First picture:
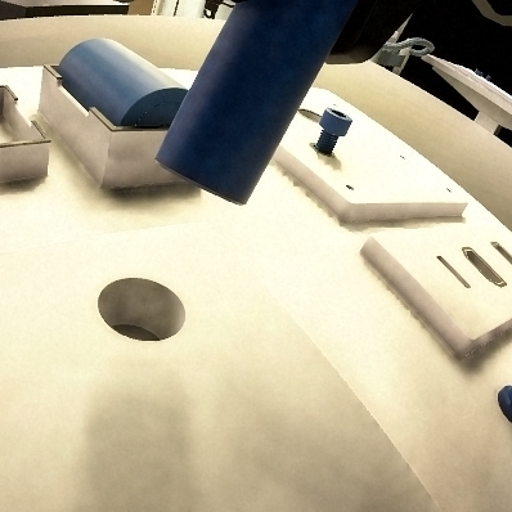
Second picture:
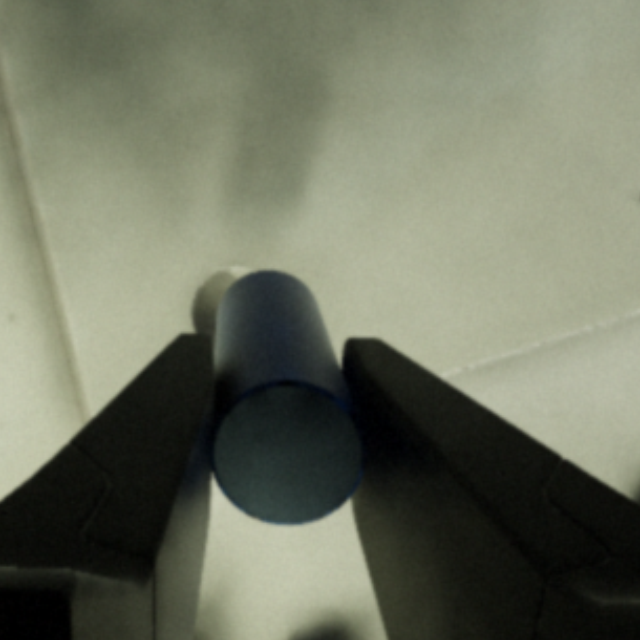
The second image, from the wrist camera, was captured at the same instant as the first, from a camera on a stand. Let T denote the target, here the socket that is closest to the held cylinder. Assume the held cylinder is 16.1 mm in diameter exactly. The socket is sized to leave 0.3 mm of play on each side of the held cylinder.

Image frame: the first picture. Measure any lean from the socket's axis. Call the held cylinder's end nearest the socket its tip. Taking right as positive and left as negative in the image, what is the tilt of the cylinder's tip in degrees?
-10°
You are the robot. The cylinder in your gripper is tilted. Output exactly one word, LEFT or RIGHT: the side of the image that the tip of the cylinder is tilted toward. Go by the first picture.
LEFT
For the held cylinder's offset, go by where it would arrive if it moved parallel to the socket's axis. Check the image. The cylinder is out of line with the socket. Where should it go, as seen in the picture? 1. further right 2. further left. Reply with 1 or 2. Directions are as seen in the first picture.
2
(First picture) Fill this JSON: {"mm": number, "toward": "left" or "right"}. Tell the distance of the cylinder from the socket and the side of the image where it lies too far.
{"mm": 3.3, "toward": "right"}
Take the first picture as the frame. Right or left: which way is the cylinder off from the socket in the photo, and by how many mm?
Right, 3.3 mm
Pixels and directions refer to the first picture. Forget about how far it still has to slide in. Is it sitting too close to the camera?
No
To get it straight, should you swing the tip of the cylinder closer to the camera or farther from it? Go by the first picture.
farther
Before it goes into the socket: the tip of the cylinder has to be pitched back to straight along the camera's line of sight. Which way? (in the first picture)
Away from the lens
